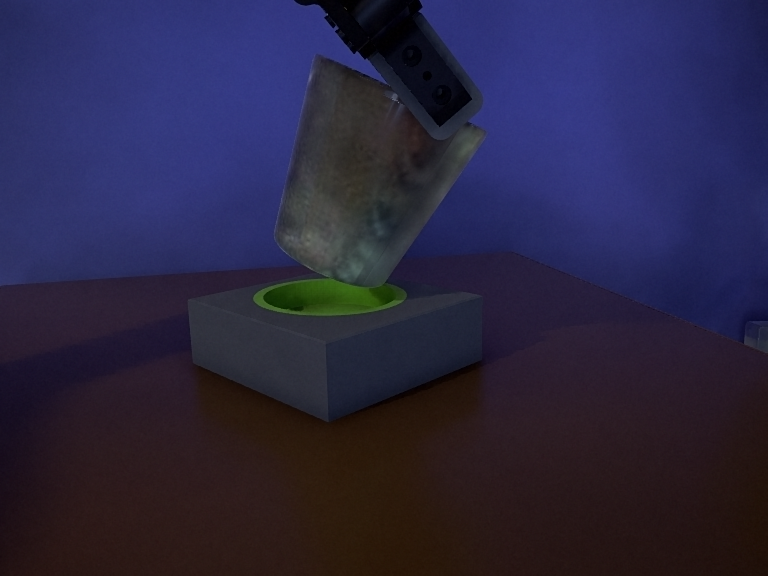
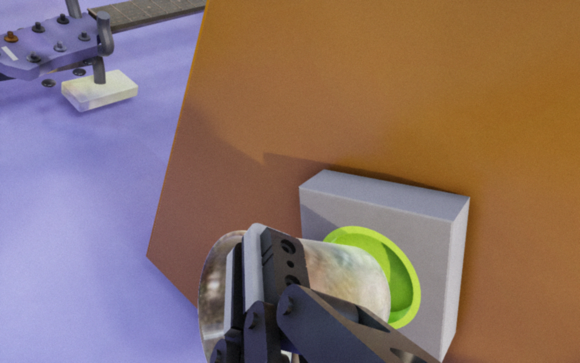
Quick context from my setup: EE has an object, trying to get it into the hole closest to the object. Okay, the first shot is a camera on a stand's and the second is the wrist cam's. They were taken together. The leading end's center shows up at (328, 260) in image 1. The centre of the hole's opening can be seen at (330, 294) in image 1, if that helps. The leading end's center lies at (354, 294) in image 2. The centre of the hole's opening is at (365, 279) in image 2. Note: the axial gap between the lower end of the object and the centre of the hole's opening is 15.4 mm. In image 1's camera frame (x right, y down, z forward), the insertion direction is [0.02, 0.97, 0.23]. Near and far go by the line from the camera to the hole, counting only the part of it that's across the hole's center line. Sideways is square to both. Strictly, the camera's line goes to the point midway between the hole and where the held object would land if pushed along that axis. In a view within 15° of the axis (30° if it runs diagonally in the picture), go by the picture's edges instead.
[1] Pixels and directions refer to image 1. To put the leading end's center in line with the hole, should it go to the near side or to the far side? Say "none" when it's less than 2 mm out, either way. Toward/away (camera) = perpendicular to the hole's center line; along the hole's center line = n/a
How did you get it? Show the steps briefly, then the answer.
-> Image 1: leading end at (328, 260), hole at (330, 294)
Image 2: leading end at (354, 294), hole at (365, 279)
Let g be the gap along the axis, d the offset away from image 1's camera, and s the offset to the right in image 1
s ≈ -0.3 mm
In image 1 it looks 14.6 mm out along the axis: 0.97 g + 0.24 d = 14.6
In image 2 it looks 9.9 mm out along the axis: 0.7 g + 0.7 d - 0.13 s = 9.9
Solving: g = 15.4 mm, d = -1.3 mm
Answer: none
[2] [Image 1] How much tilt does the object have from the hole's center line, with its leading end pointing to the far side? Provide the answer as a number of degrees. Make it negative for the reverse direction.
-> 6
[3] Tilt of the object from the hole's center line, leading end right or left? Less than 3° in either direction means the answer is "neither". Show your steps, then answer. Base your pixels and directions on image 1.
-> Leading end at (328, 260)
50 mm back along its center line: (374, 151)
If it were straight, that would be at (323, 140)
The difference has a component of 50.5 px right
At about 2.46 px/mm, that's 50.5 / 2.46 = 20.5 mm
Its rear end leans asin(20.5 / 50) = 24° that way, so its leading end points left
Answer: Left
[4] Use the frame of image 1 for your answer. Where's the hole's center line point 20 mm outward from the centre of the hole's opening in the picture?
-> (328, 249)
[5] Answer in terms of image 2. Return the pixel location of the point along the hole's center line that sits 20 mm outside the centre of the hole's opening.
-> (348, 299)
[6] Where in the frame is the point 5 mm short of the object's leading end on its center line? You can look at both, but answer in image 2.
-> (348, 295)
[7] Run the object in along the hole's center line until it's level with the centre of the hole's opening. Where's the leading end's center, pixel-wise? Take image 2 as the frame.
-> (367, 279)
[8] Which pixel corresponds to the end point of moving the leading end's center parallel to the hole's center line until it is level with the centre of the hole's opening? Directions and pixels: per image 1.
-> (329, 295)
